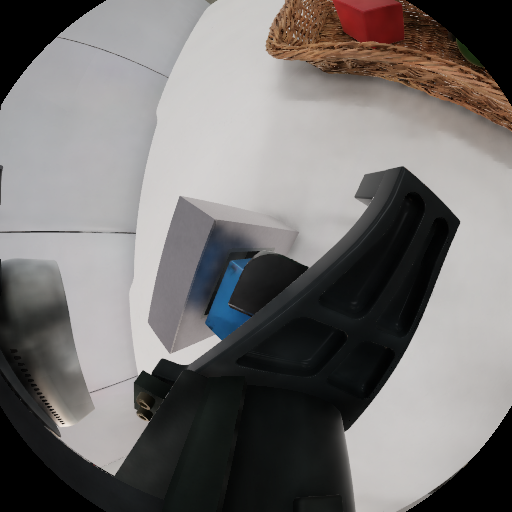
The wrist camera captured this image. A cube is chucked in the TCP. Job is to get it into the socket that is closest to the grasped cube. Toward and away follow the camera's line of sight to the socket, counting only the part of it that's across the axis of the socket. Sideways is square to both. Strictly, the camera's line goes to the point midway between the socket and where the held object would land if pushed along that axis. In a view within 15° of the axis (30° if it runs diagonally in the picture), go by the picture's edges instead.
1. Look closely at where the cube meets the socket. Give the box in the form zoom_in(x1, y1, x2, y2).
zoom_in(120, 210, 290, 380)
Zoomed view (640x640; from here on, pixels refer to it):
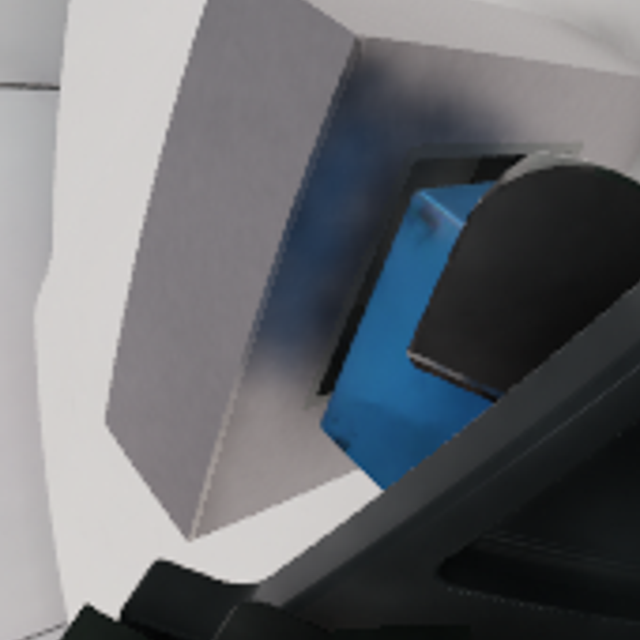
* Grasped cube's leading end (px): [453, 293]
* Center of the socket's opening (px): [452, 268]
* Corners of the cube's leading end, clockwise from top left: [411, 187], [576, 171], [481, 361], [316, 427]
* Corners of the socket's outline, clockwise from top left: [414, 159], [574, 152], [477, 340], [315, 398]
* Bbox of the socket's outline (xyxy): [315, 152, 574, 398]
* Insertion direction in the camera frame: [-0.73, -0.52, 0.45]
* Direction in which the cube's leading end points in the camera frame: [-0.73, -0.51, 0.46]
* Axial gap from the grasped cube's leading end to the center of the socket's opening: 5.3 mm
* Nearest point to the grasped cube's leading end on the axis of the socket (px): [471, 284]
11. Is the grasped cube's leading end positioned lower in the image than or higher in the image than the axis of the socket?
Lower
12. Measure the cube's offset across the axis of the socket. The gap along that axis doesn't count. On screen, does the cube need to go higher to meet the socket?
Yes
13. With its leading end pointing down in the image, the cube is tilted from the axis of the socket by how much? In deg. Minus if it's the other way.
0.6
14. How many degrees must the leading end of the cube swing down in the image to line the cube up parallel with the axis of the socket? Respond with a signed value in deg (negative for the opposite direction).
-0.6
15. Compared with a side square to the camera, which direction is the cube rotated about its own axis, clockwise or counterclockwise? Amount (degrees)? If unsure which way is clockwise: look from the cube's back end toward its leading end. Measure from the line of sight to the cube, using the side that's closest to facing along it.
31.7° counterclockwise
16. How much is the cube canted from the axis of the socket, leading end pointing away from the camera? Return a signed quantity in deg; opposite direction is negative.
0.4
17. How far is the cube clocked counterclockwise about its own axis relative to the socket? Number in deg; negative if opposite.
0.4
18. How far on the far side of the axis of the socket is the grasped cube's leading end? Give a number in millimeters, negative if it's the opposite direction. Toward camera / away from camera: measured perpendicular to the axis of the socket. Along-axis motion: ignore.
-4.0
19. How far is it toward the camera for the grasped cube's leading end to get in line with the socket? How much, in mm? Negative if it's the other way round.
-4.0
